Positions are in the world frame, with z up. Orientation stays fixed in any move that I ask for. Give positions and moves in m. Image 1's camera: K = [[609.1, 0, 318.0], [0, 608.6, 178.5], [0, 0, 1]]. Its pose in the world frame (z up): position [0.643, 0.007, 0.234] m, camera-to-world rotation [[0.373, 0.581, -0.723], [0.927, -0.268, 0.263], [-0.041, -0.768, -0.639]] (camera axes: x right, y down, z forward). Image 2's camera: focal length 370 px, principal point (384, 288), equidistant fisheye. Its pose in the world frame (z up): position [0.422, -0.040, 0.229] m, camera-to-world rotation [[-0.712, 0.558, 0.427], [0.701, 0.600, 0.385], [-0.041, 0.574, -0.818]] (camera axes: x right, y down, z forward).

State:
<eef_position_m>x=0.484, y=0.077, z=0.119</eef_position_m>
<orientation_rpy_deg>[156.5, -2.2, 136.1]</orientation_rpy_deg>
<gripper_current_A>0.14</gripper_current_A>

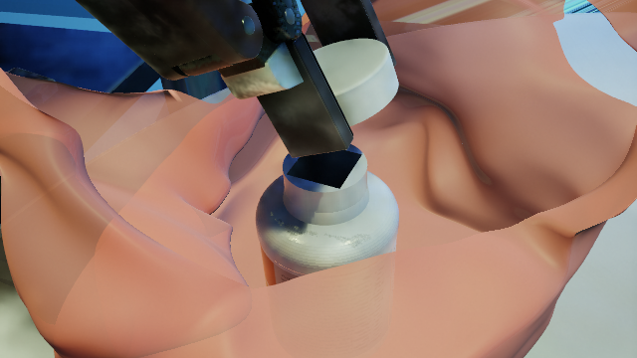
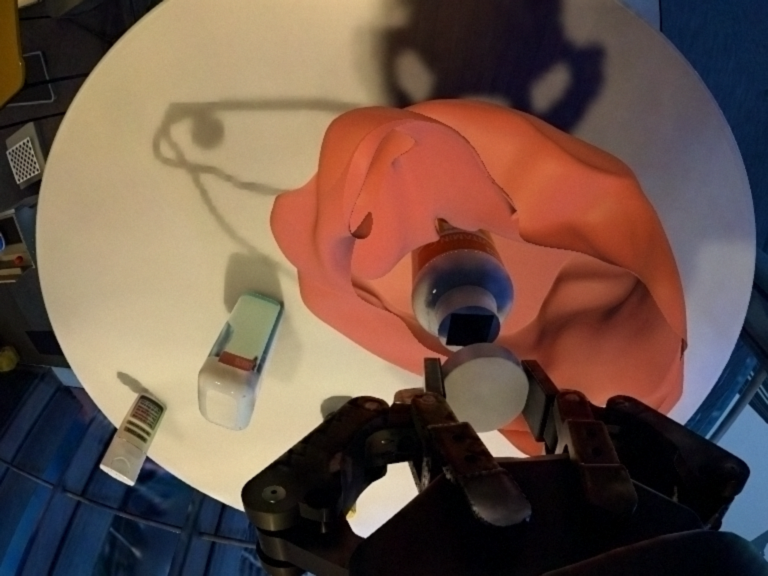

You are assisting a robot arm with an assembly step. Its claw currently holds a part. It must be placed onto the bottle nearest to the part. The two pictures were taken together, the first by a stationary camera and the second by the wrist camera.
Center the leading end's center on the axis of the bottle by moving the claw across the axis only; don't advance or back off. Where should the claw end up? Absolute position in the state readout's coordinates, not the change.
x=0.481, y=0.071, z=0.119
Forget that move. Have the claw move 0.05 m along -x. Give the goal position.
x=0.434, y=0.077, z=0.119
